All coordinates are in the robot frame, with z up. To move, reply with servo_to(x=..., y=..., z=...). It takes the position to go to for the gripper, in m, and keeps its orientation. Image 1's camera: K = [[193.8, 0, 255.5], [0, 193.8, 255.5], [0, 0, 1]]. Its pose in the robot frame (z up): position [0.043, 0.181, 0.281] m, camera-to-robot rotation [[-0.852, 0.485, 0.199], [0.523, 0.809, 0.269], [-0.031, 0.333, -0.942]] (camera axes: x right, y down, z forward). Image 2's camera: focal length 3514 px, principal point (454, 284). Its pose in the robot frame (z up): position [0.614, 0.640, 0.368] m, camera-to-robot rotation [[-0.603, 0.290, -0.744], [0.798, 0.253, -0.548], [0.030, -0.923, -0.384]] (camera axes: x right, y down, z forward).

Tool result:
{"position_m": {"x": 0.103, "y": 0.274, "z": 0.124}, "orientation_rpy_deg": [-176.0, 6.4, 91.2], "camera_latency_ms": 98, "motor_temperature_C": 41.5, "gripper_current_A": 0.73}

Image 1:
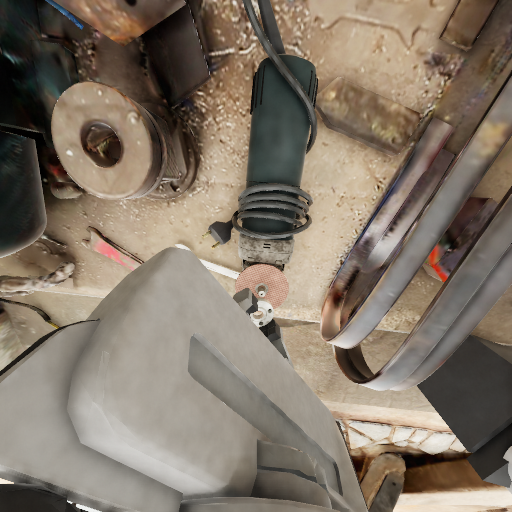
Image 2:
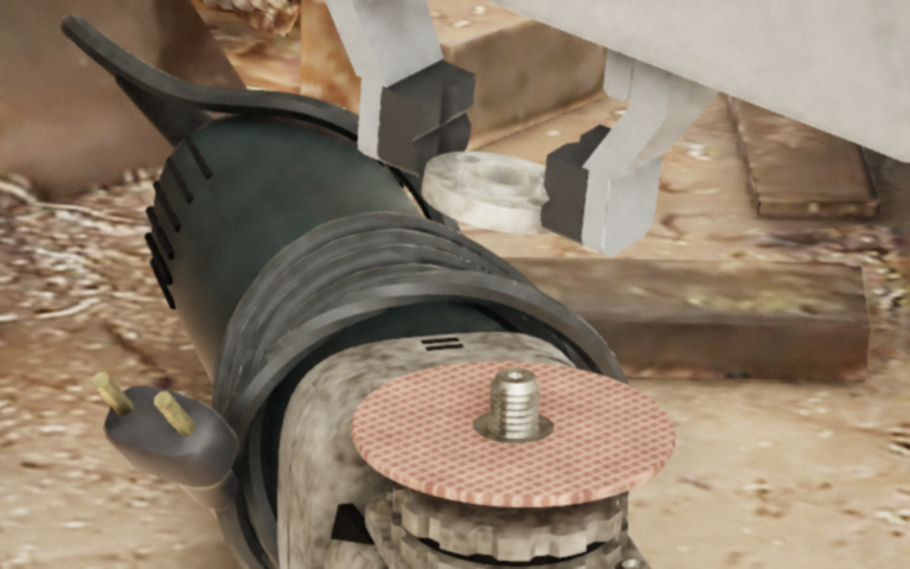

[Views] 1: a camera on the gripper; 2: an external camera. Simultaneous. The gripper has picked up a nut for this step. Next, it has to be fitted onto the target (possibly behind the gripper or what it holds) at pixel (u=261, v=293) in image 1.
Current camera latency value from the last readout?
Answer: 98 ms
